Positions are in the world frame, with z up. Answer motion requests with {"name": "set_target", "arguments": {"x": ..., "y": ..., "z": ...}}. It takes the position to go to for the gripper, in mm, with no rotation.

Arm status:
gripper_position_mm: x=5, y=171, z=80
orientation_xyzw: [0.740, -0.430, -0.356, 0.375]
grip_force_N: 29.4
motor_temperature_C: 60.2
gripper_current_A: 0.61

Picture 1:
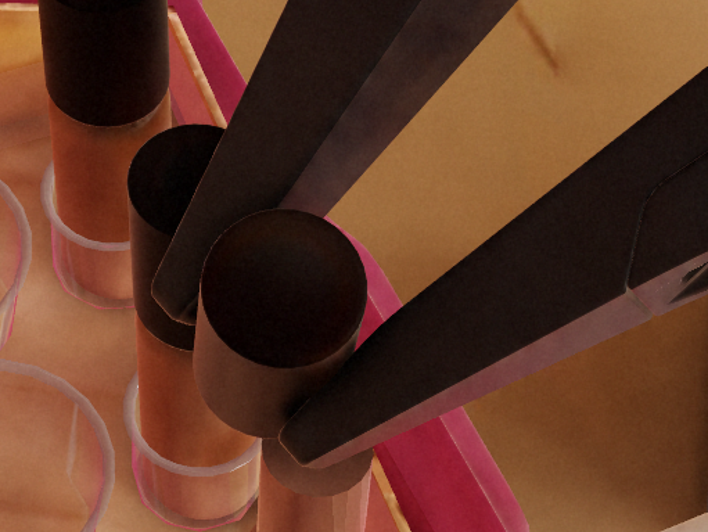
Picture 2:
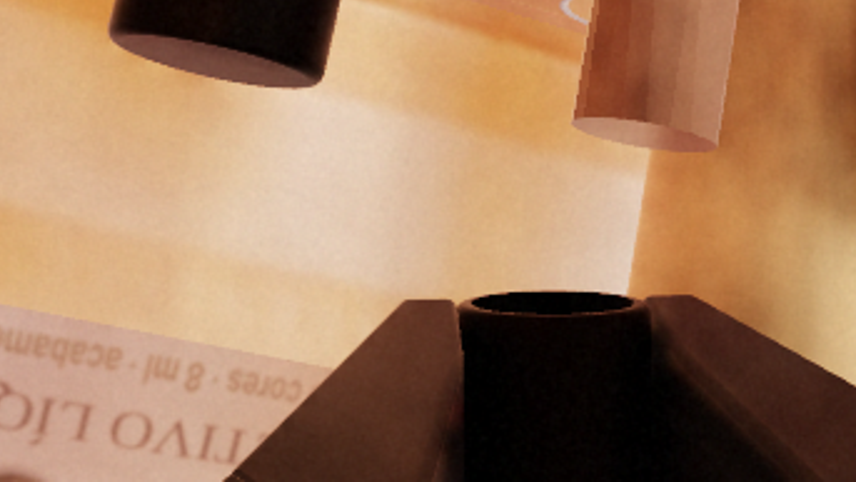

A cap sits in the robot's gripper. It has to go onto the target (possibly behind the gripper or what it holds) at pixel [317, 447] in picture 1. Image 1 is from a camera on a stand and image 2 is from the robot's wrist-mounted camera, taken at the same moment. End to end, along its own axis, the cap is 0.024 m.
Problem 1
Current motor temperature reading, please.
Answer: 60.2 C
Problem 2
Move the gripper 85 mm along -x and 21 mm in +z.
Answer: {"name": "set_target", "arguments": {"x": -80, "y": 171, "z": 101}}
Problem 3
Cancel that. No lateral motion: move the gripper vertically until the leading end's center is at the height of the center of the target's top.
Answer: {"name": "set_target", "arguments": {"x": 5, "y": 171, "z": 67}}
